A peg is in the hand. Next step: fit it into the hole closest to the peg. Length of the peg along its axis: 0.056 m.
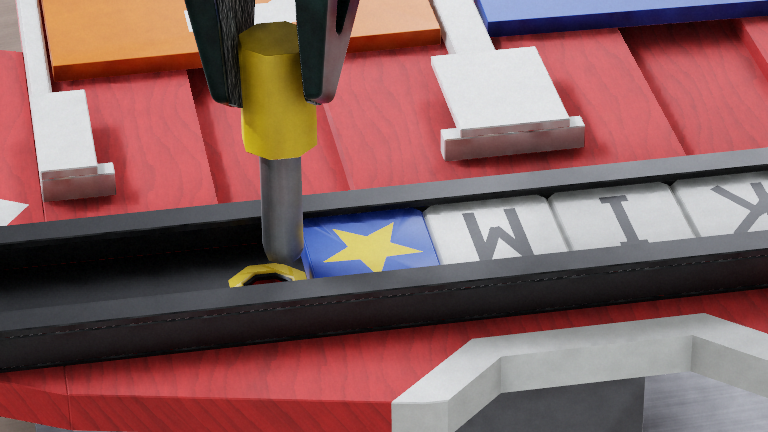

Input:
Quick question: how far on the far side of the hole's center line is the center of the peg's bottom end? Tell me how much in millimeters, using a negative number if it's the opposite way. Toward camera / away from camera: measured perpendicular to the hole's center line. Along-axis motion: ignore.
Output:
-3
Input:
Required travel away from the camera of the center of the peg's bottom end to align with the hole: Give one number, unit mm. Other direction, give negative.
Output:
3
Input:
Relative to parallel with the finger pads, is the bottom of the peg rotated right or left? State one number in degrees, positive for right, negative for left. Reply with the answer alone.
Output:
-6.9
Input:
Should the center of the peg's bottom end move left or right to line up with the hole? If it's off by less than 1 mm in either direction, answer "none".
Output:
Left
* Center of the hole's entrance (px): [268, 285]
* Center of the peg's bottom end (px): [283, 256]
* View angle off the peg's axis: 58.3°
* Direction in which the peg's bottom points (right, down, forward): [0.01, 0.86, 0.51]
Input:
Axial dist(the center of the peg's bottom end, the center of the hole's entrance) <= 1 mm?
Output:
No
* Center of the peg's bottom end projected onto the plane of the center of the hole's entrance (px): [284, 291]
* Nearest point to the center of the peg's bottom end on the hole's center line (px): [267, 250]
